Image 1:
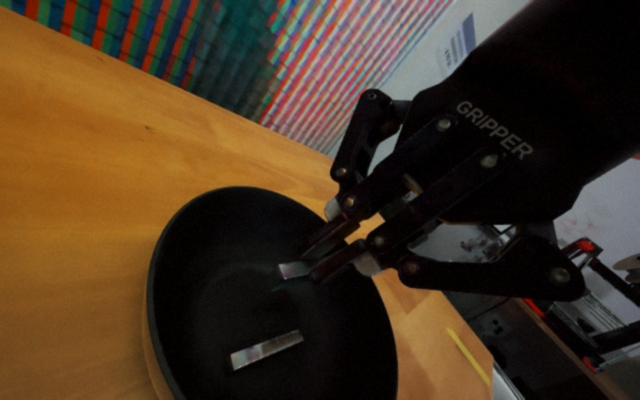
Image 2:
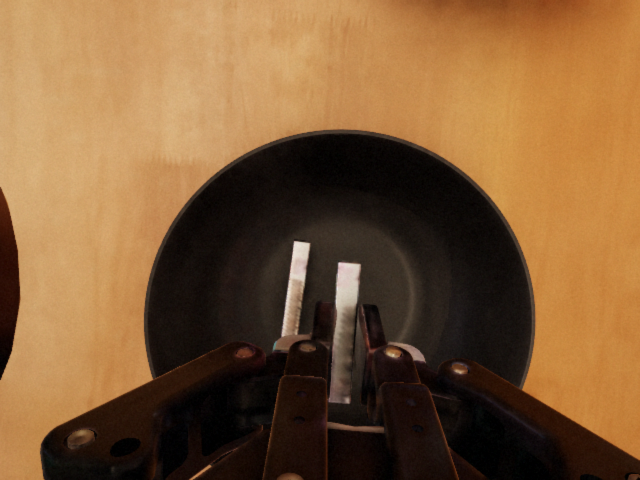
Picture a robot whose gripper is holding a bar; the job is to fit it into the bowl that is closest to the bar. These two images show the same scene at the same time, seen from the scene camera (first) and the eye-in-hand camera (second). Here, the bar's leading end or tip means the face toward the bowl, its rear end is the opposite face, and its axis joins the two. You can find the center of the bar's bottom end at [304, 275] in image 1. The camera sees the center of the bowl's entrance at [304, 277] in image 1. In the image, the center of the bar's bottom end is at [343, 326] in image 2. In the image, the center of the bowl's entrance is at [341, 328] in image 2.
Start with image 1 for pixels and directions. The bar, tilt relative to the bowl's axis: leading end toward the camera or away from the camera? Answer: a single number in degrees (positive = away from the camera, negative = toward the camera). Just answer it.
4
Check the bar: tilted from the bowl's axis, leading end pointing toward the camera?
no
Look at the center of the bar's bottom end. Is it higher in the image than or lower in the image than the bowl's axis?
higher
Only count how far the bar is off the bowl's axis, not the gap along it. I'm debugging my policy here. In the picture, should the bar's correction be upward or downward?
Downward
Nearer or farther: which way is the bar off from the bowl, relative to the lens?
Nearer
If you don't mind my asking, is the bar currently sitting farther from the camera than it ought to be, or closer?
closer
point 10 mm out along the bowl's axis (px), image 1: [313, 269]
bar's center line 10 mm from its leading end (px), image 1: [313, 267]
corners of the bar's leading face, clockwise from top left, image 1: [265, 276], [328, 263], [334, 274], [271, 291]
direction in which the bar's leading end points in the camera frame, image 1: [-0.60, 0.66, 0.46]
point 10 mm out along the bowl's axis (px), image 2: [343, 335]
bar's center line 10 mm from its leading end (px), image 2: [344, 331]
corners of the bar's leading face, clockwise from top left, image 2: [337, 259], [359, 261], [349, 393], [327, 391]
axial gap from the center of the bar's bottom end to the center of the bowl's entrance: 3 mm
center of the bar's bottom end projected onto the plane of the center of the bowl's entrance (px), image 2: [342, 325]
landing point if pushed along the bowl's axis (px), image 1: [302, 277]
